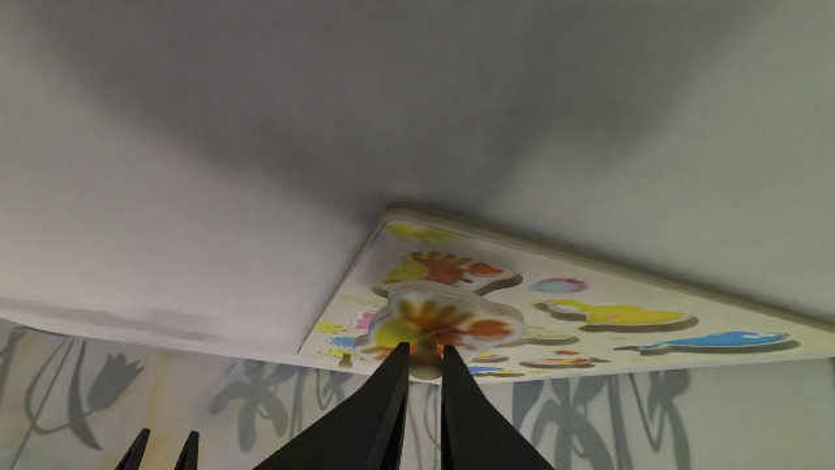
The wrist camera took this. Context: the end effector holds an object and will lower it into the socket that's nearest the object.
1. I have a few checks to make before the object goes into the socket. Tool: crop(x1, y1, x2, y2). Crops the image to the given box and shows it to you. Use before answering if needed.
crop(240, 100, 600, 460)
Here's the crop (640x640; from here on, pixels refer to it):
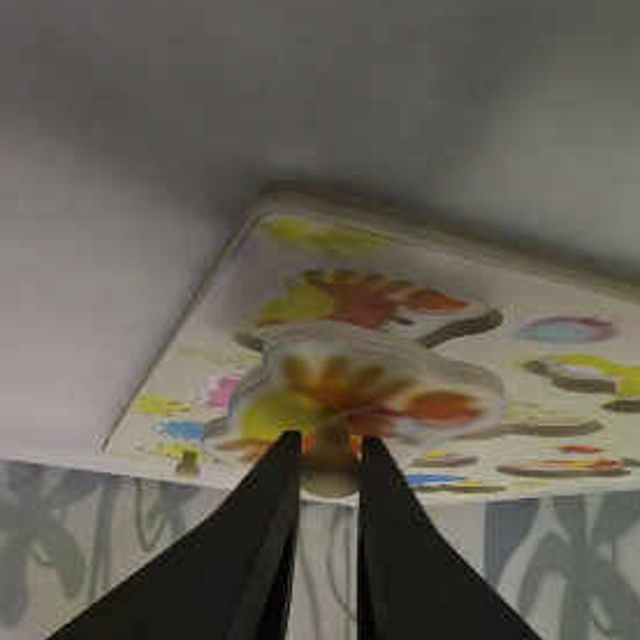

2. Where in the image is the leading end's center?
(341, 412)

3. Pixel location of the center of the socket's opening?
(357, 331)

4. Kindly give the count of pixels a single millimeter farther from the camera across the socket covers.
1.5

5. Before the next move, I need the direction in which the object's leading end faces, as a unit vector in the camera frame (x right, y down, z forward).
[0.09, -0.76, 0.64]

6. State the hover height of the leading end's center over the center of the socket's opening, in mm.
20 mm

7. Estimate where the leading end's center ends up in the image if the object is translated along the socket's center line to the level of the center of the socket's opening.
(348, 314)

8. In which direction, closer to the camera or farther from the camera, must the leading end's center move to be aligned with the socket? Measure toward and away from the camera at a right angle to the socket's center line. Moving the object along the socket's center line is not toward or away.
farther

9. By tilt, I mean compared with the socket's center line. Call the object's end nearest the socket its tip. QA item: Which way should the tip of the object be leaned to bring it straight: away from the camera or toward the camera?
The tip should be leaned 13° toward the camera.

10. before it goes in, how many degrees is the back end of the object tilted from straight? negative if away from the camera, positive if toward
+13°

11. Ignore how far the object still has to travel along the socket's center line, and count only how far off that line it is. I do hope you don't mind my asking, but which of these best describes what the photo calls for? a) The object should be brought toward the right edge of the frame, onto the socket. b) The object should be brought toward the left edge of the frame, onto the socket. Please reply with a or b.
a

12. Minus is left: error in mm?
-2 mm
